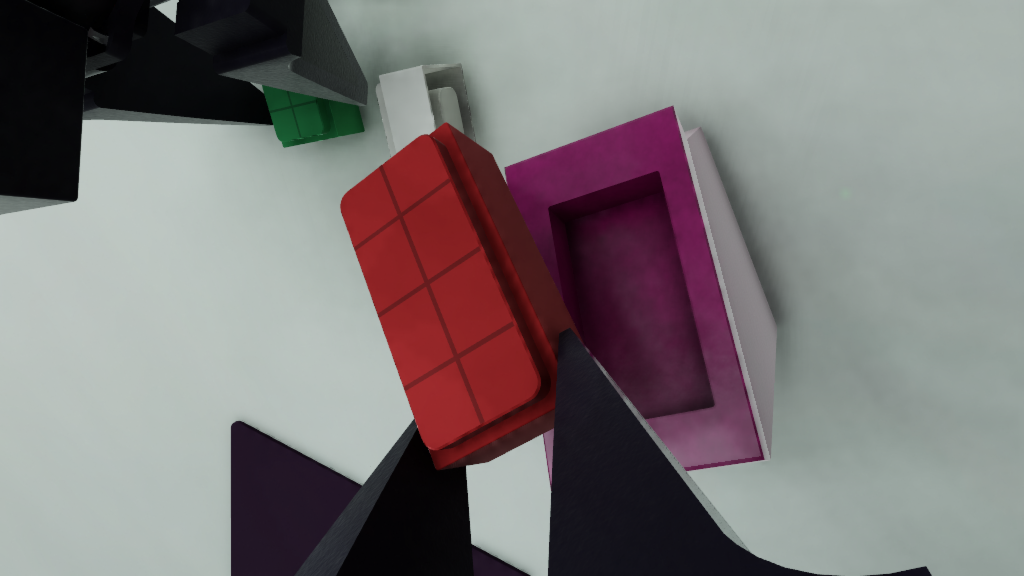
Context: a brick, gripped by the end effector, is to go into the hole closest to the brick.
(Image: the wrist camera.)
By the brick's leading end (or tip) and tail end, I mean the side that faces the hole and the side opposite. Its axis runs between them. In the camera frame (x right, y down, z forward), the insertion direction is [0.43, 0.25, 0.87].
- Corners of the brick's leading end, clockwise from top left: [392, 223], [491, 152], [610, 398], [485, 463]
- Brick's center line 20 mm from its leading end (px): [439, 286]
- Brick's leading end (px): [488, 300]

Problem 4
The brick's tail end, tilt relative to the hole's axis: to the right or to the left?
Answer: Left

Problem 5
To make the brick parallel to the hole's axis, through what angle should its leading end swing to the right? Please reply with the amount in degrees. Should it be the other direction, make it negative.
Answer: -2
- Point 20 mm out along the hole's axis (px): [600, 277]
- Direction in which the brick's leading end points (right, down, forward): [0.46, 0.16, 0.87]
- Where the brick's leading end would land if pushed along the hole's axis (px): [552, 332]

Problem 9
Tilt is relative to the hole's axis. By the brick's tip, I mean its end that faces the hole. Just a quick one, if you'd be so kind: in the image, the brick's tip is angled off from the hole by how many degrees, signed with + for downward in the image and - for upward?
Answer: -5°

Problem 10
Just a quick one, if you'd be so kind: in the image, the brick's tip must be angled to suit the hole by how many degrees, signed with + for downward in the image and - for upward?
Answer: +5°
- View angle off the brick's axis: 31 degrees

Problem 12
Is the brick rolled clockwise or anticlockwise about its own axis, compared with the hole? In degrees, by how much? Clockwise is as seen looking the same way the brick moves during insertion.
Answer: Anticlockwise, 15 degrees

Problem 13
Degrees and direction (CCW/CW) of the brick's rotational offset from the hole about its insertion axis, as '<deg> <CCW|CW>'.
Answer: 15 CCW

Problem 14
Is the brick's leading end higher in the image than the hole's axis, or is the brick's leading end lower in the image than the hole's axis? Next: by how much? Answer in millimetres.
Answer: Lower, 8.0 mm
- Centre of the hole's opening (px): [623, 296]
